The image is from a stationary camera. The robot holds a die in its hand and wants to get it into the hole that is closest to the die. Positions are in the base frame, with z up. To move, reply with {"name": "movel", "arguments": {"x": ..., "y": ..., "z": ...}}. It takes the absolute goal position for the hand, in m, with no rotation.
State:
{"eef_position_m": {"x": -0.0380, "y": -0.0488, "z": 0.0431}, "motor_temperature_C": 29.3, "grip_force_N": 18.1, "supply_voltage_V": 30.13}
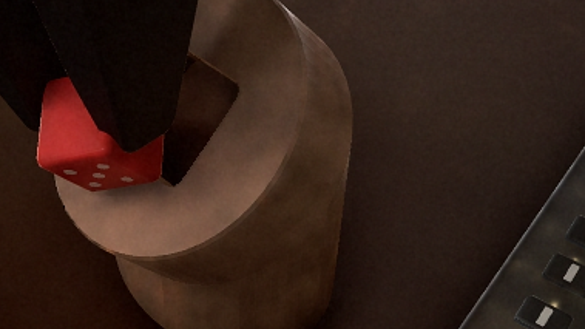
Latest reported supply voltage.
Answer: 30.13 V

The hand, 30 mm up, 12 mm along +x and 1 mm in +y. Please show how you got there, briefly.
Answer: Now at {"x": -0.0380, "y": -0.0488, "z": 0.0431}
Move by {"x": 0.0120, "y": 0.0010, "z": 0.0300}
x: -0.0380 + 0.0120 = -0.0260
y: -0.0488 + 0.0010 = -0.0478
z: 0.0431 + 0.0300 = 0.0731
Answer: {"name": "movel", "arguments": {"x": -0.0260, "y": -0.0478, "z": 0.0731}}
